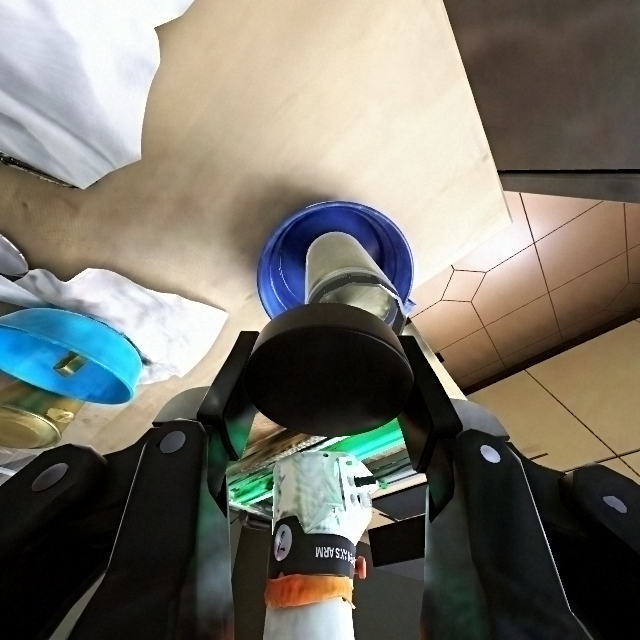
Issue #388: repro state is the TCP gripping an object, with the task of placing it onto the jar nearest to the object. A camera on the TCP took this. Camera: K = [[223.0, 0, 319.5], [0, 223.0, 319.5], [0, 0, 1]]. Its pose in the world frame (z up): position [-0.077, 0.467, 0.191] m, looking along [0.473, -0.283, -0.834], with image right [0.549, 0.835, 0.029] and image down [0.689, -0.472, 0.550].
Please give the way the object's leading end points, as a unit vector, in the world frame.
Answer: [0.03, 0.04, -1.00]
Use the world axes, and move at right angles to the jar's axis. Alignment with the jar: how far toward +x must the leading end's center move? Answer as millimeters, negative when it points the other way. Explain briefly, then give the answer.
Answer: Move to the right ≈ 14.1 mm, along [0.37, 0.93, 0.00]
Move further from the camera ≈ 5.9 mm, along [0.93, -0.37, 0.00]
x: 14.1 × 0.37 + 5.9 × 0.93 = 10.7 mm
So: 10.7
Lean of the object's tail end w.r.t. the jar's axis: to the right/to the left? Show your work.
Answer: Leading end at (327, 364)
10 mm back along its center line: (327, 386)
If it were straight, that would be at (329, 386)
The difference has a component of 1.6 px to the left
At about 3.1 px/mm, that's 1.6 / 3.1 = 0.5 mm
Its tail end leans asin(0.5 / 10) = 3° that way, so its leading end points to the right
So: left
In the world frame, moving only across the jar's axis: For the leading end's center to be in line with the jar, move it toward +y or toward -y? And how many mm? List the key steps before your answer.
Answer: Move to the right ≈ 14.1 mm, along [0.37, 0.93, 0.00]
Move further from the camera ≈ 5.9 mm, along [0.93, -0.37, 0.00]
y: 14.1 × 0.93 + 5.9 × -0.37 = 10.9 mm
So: +y, 10.9 mm
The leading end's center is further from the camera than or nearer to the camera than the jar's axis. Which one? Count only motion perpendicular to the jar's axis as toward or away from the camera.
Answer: nearer
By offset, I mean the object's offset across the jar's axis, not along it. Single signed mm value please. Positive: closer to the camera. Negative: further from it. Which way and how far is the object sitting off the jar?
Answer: 5.9
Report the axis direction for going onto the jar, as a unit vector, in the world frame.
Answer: [0.00, 0.00, -1.00]
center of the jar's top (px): (356, 327)
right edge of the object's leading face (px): (402, 354)
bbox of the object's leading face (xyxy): [254, 300, 401, 408]
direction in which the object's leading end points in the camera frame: [0.02, -0.55, 0.84]
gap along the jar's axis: 26.3 mm
